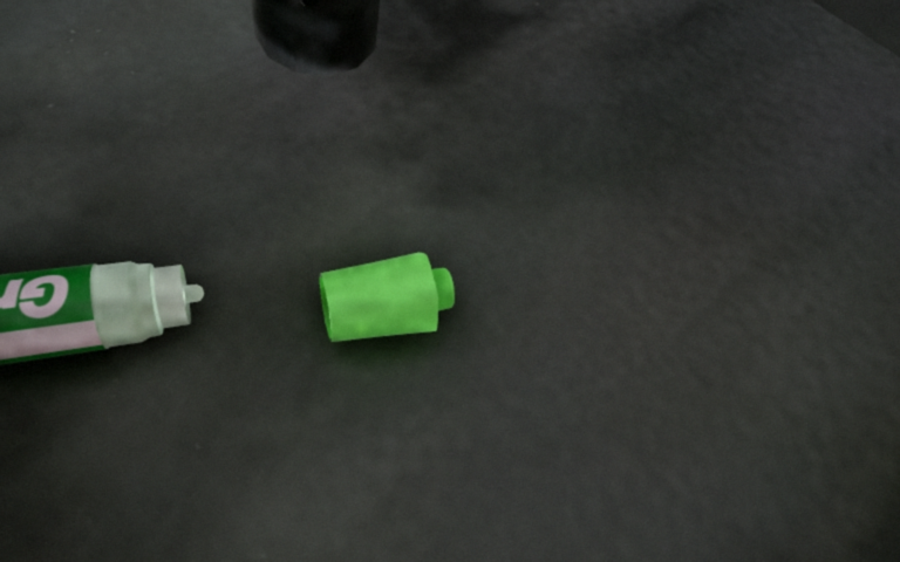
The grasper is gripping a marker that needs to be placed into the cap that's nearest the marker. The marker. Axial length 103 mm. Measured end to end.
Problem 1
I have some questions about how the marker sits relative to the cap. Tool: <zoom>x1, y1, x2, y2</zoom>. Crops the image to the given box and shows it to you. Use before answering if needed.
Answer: <zoom>60, 80, 480, 500</zoom>
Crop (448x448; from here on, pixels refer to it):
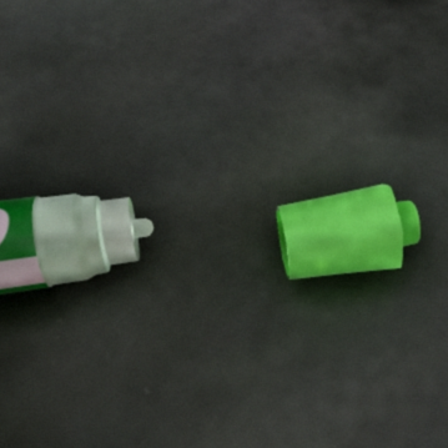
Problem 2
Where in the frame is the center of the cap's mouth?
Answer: (283, 243)
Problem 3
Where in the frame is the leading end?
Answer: (153, 226)
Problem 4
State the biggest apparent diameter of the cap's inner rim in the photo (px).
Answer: 67
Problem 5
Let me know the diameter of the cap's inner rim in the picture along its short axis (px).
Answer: 6
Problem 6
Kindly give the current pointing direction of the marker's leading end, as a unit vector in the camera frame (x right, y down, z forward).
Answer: [0.95, -0.13, 0.29]
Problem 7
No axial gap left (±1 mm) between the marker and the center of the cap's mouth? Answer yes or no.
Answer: No
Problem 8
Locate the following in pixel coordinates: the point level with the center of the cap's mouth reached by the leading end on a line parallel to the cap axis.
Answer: (275, 208)
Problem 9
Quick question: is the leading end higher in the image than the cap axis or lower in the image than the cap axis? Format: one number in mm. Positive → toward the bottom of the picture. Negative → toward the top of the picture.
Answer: -7.3
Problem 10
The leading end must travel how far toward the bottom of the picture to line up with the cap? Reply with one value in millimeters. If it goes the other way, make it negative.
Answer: 7.3
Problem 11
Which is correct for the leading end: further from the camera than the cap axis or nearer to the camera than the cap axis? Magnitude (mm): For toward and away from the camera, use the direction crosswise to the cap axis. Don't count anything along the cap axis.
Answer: Can't tell exactly from this view: somewhere between 2.0 mm further and 15.0 mm further. A closer look or another angle would help.
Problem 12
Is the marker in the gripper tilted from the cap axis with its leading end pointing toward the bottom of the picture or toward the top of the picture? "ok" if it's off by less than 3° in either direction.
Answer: ok
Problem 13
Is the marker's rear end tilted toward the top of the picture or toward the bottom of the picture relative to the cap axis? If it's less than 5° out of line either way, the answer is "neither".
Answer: neither
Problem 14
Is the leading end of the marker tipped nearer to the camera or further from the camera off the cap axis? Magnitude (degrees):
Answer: 1° further
